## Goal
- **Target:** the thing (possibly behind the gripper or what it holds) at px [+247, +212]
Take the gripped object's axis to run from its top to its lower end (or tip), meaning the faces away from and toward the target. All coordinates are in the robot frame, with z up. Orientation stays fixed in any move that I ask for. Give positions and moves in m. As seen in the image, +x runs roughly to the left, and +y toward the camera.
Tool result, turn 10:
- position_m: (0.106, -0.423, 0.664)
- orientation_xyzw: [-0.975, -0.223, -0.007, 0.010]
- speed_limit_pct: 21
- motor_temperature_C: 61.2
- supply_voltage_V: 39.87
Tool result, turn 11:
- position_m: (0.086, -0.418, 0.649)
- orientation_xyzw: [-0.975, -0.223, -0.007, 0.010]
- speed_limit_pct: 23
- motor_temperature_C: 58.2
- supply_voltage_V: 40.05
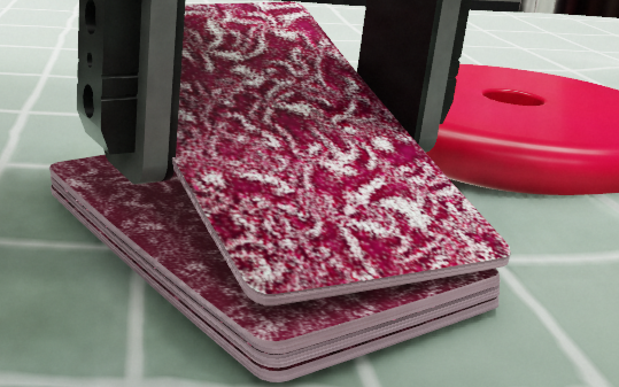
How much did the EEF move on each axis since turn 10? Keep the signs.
(-0.020, 0.005, -0.015)
